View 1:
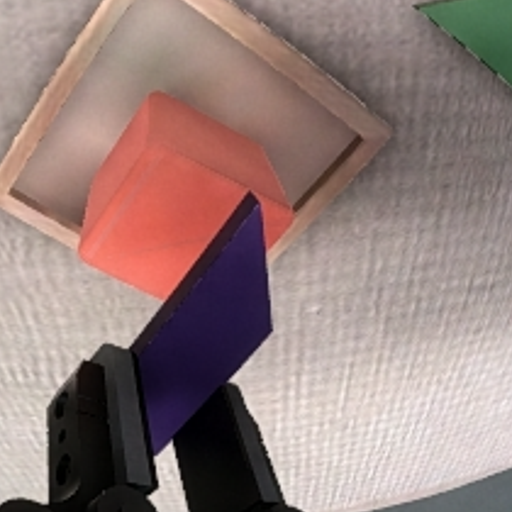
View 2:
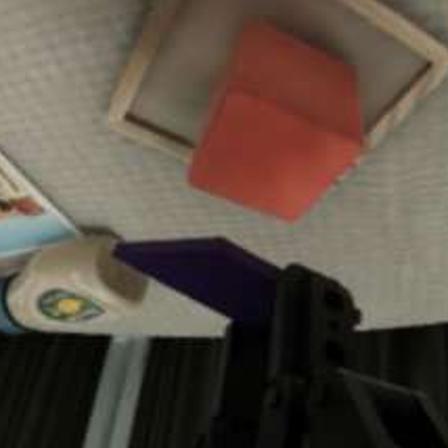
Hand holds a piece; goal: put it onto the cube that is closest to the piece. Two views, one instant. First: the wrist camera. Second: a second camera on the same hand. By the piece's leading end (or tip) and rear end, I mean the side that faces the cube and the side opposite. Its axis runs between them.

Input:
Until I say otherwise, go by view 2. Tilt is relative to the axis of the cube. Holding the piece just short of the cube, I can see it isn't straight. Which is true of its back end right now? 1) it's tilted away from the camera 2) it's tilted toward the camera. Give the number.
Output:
2
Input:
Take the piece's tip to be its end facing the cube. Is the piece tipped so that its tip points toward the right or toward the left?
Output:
Its tip points toward the right.
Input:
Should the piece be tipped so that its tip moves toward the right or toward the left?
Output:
Its tip should move toward the left.
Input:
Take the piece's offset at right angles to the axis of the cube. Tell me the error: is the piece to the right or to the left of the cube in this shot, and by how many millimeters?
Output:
To the left, 5.8 millimeters
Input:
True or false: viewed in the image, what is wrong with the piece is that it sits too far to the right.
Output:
False
